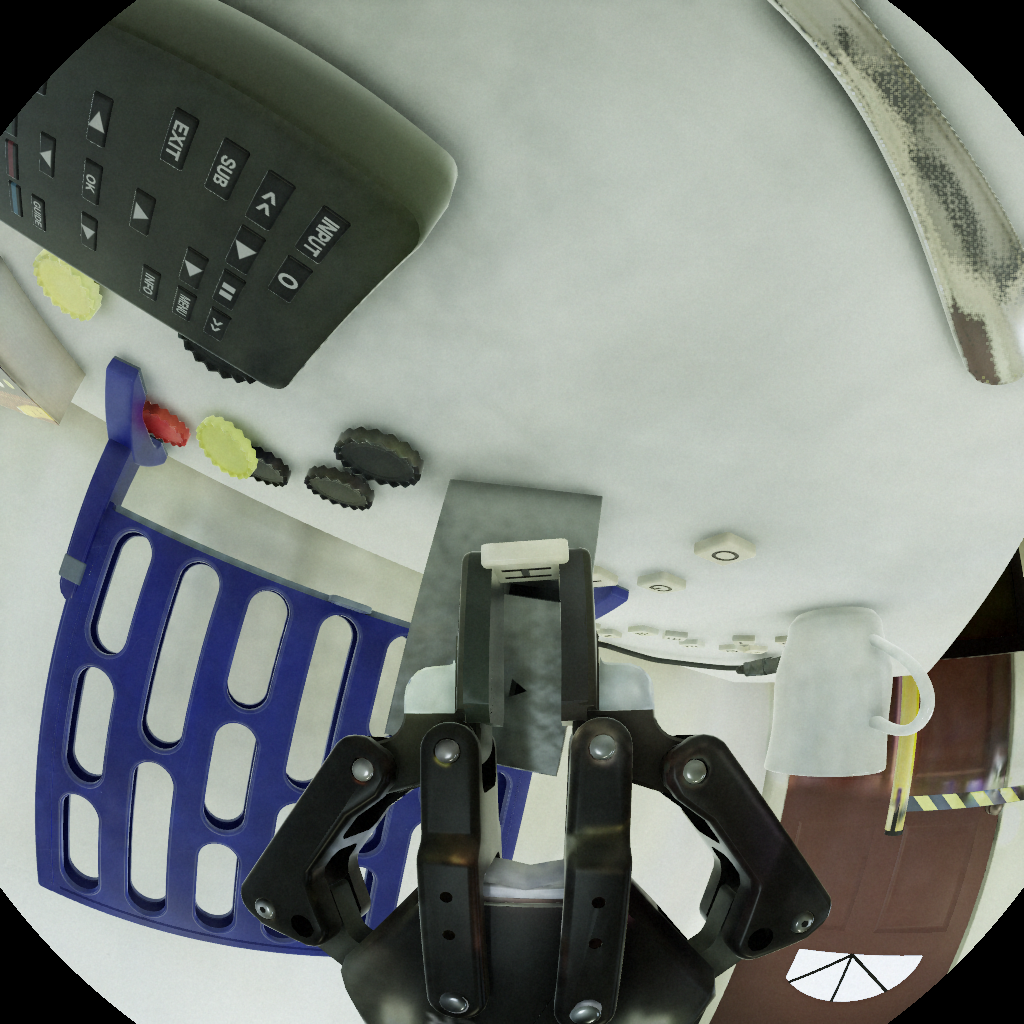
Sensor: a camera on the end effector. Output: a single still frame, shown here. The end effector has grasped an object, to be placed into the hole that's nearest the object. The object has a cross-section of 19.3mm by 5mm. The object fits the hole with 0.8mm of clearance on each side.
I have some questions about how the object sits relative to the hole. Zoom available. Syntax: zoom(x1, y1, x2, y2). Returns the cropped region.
zoom(460, 500, 620, 660)
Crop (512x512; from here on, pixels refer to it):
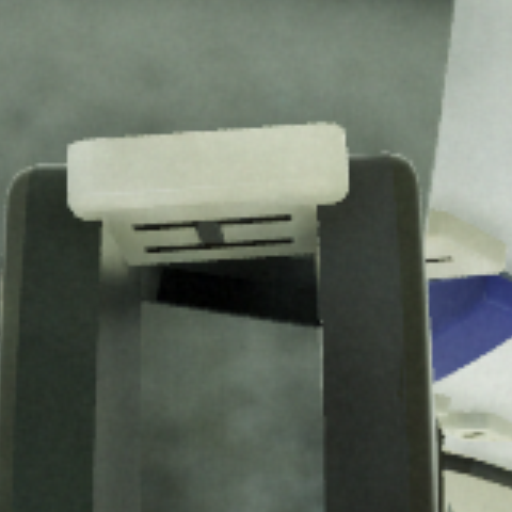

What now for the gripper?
Tilt the object's back end 4° away from the camera, pivoting on its leading end. Roll it 13° clockwise, as seen from its back end. Shift the object 3 mm away from the camera. Then push it straight in.

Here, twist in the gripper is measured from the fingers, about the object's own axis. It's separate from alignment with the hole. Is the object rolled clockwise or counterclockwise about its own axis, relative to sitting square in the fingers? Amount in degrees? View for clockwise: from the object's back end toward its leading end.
Counterclockwise, 2°

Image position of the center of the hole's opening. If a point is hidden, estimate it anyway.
[241, 281]

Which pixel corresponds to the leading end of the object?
[222, 232]

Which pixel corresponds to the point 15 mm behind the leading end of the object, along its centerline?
[209, 182]

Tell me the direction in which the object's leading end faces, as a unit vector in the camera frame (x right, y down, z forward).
[0.10, 0.37, 0.93]

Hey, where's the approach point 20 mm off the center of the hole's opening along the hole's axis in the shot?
[220, 221]

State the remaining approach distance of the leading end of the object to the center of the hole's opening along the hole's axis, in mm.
27 mm

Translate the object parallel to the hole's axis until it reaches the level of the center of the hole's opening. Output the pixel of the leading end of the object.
[250, 311]

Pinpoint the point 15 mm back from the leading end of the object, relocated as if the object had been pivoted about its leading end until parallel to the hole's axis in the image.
[199, 170]

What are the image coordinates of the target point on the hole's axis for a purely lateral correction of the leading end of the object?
[211, 196]

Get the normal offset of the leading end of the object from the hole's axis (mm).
3 mm
